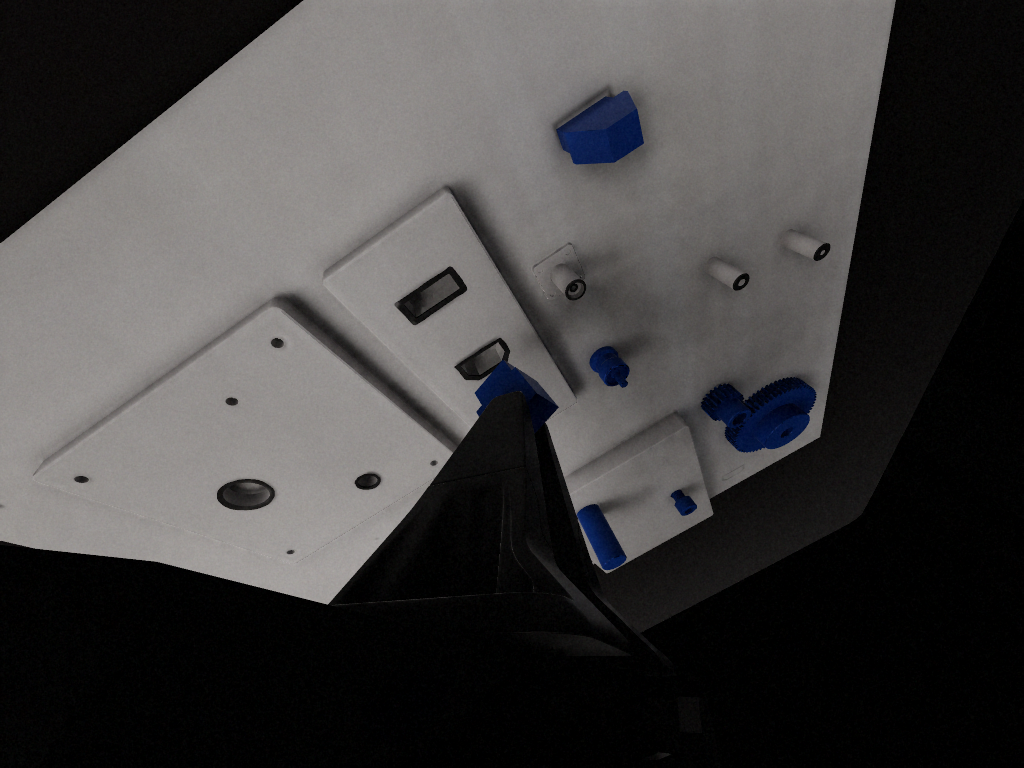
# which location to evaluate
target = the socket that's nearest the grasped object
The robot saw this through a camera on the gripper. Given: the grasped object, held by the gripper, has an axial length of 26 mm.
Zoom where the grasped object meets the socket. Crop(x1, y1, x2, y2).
crop(420, 300, 550, 430)
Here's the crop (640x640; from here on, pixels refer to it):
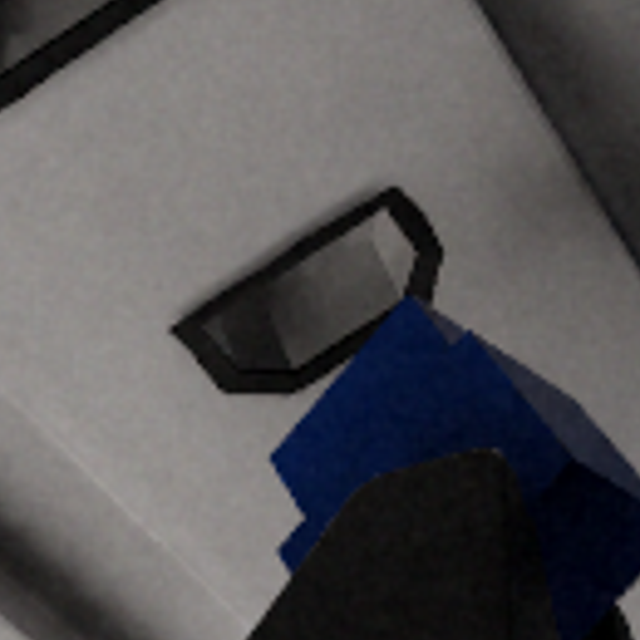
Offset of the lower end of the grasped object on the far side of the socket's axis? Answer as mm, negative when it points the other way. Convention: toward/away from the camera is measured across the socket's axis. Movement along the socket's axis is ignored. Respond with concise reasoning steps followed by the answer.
Leading end at (374, 398), socket at (321, 305)
Gap along the axis ≈ 19.9 mm
Pushed straight in, it lands at (309, 251)
Its miss has a component of 54.4 px to the near side
Scale that way ≈ 9.47 px/mm
Offset = 54.4 / 9.47 = 5.7 mm
Answer: -5.7
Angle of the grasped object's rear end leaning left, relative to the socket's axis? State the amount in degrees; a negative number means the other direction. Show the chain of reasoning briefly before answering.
Leading end at (374, 398)
10 mm back along its center line: (428, 474)
If it were straight, that would be at (412, 483)
The difference has a component of 18.2 px right
At about 14.02 px/mm, that's 18.2 / 14.02 = 1.3 mm
Its rear end leans asin(1.3 / 10) = 7° that way, so its leading end points left
Answer: -7
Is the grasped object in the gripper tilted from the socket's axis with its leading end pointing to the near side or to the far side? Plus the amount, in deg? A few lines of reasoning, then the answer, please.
If it were straight, the grasped object would be seen about 42° from end-on
It's seen about 41° from end-on
Its rear end leans 42 - 41 = 1° to the near side, so its leading end points to the far side
Answer: 1 degree to the far side
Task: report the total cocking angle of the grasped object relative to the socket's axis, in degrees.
8
